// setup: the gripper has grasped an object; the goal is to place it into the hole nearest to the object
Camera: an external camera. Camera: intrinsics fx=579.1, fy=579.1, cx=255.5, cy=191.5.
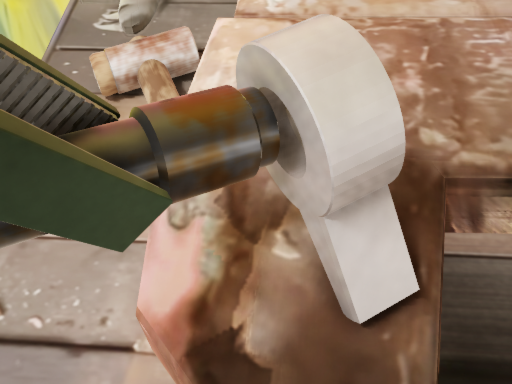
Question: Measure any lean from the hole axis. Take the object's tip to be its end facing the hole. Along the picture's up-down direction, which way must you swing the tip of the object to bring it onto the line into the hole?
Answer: Upward
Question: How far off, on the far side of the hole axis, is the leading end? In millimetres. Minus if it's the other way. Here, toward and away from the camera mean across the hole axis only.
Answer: 6
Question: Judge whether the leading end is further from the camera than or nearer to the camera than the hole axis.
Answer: further
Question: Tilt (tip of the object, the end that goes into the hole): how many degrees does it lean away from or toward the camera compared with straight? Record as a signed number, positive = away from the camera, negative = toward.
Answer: 9°
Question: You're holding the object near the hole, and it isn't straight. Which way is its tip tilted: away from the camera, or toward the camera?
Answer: away
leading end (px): [263, 125]
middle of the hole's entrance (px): [279, 133]
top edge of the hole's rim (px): [259, 88]
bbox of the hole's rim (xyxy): [255, 87, 306, 178]
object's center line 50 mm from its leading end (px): [131, 162]
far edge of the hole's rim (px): [265, 139]
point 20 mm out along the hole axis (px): [229, 156]
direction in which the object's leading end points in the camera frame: [0.86, -0.29, 0.41]
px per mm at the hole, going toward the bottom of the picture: 2.8
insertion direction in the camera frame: [0.87, -0.41, 0.27]
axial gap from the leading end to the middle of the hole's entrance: 2 mm
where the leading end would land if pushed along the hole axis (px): [268, 122]
